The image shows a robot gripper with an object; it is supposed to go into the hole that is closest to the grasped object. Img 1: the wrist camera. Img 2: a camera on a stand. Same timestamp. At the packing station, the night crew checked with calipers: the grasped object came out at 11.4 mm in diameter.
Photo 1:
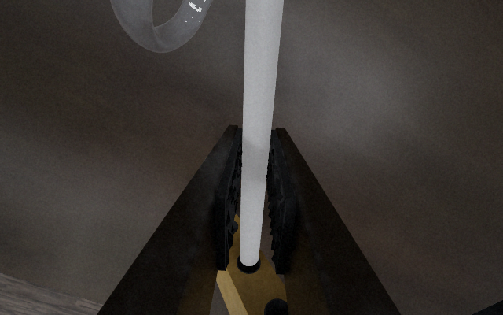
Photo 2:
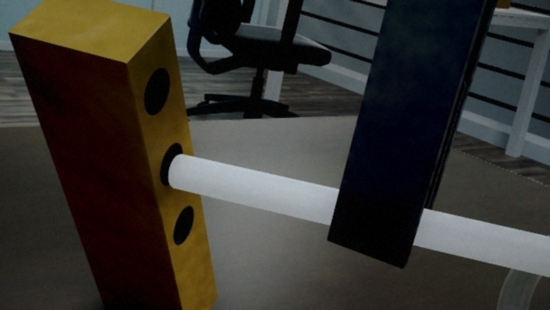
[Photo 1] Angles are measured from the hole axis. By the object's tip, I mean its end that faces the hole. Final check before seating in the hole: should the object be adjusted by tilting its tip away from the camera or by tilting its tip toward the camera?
It should be adjusted by tilting its tip 4° toward the camera.
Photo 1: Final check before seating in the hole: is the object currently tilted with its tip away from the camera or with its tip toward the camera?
It is tilted with its tip 4° away from the camera.
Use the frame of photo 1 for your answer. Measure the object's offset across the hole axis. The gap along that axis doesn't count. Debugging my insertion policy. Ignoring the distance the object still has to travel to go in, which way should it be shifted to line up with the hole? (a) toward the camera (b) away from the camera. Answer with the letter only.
a
